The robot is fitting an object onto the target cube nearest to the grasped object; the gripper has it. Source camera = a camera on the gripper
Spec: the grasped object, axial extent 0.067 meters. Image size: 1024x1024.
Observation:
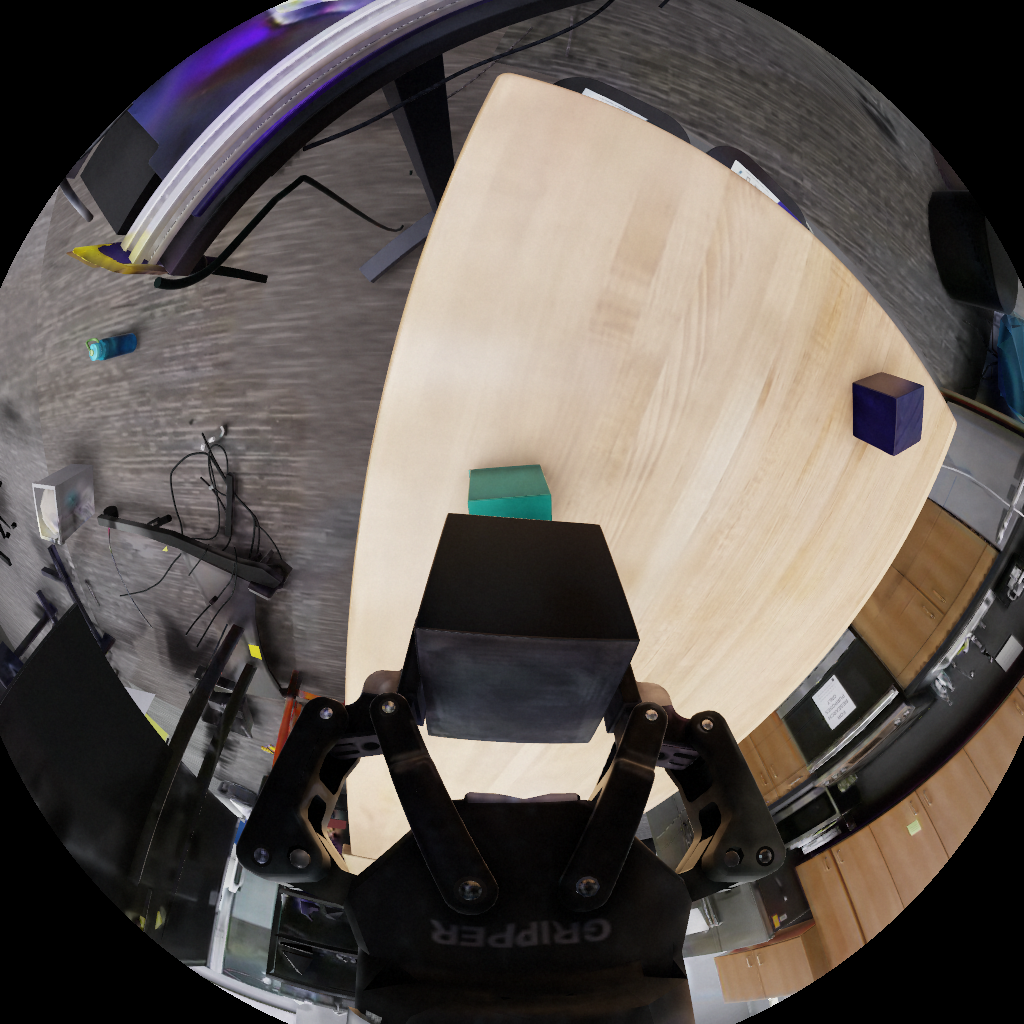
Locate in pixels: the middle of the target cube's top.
(512, 535)
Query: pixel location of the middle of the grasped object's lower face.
(517, 578)
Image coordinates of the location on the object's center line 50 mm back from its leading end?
(518, 662)
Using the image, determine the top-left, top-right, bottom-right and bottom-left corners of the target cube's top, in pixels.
(466, 500), (552, 493), (552, 565), (475, 572)
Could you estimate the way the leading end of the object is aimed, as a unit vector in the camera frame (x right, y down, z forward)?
[0.00, -0.49, 0.87]
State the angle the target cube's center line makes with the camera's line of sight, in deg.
31°
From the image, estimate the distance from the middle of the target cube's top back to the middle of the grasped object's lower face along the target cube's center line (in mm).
35 mm
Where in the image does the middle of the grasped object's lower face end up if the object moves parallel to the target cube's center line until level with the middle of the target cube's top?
(512, 539)
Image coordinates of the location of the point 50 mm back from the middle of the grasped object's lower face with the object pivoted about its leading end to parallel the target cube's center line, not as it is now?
(527, 660)
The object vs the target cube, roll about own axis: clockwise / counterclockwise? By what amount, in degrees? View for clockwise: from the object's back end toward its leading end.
Clockwise, 8°
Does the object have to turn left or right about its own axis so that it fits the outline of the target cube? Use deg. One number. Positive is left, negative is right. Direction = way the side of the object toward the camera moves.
8
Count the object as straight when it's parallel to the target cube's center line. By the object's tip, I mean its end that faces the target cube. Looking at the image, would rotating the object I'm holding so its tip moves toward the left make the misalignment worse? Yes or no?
No
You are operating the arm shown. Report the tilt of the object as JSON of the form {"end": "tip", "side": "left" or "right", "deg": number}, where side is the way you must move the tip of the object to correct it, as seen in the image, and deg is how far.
{"end": "tip", "side": "left", "deg": 4}
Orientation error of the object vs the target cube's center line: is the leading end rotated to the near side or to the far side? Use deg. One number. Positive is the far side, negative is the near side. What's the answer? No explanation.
-1
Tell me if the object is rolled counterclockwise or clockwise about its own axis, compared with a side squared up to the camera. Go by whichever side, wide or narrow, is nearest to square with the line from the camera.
Clockwise
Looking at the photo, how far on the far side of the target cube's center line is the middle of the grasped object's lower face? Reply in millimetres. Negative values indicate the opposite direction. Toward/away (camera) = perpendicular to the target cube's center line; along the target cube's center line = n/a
2
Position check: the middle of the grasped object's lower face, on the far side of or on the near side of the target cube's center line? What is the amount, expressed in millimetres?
Far side, 2 mm
